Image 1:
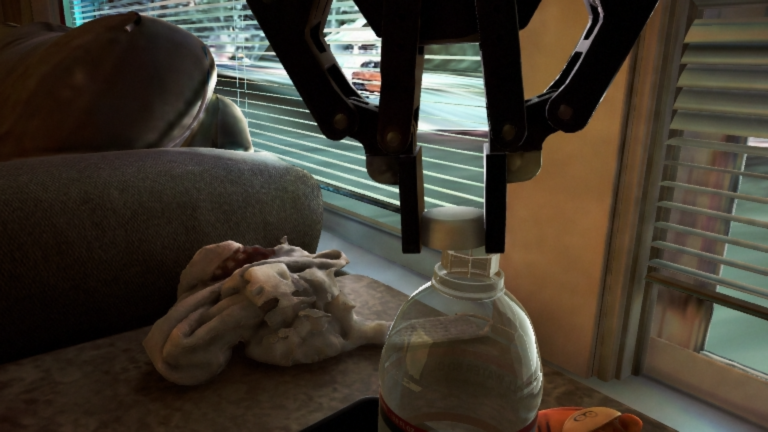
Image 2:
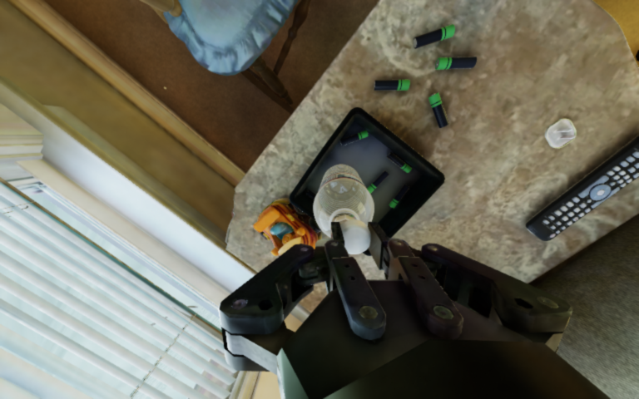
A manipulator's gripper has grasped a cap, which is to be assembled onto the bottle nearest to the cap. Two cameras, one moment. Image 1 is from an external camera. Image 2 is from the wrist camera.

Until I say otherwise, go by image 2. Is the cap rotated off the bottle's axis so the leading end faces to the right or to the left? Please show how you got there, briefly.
Leading end at (352, 234)
10 mm back along its center line: (355, 240)
If it were straight, that would be at (353, 239)
The difference has a component of 1.1 px to the right
At about 1.3 px/mm, that's 1.1 / 1.3 = 0.8 mm
Its back end leans asin(0.8 / 10) = 5° that way, so its leading end points to the left
Final answer: Left

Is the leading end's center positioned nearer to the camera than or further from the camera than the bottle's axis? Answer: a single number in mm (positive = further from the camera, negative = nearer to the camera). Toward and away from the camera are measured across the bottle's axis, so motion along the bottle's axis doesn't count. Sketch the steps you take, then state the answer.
Image 2: leading end at (352, 234), bottle at (345, 229)
Image 1: leading end at (454, 240), bottle at (471, 248)
Let g be the gap along the axis, d the offset away from image 2's camera, and s the offset to the right in image 2
s ≈ 6.1 mm
In image 2 it looks 3.8 mm out along the axis: 0.43 g + 0.9 d - 0.04 s = 3.8
In image 1 it looks 2.4 mm out along the axis: 0.95 g + 0.32 d - 0.06 s = 2.4
Solving: g = 1.7 mm, d = 3.7 mm
Final answer: 3.7

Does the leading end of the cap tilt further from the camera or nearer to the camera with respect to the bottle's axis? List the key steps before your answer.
If it were straight, the cap would be seen about 27° from end-on
It's seen about 30° from end-on
Its back end leans 30 - 27 = 3° further from the camera, so its leading end points nearer to the camera
Final answer: Nearer
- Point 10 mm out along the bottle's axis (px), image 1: (473, 223)
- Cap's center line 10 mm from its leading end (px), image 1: (453, 215)
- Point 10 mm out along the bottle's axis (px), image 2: (345, 235)
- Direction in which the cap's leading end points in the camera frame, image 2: [-0.01, -0.33, 0.95]
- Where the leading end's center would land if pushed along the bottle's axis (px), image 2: (352, 233)
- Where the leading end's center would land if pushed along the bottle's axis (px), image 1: (453, 244)
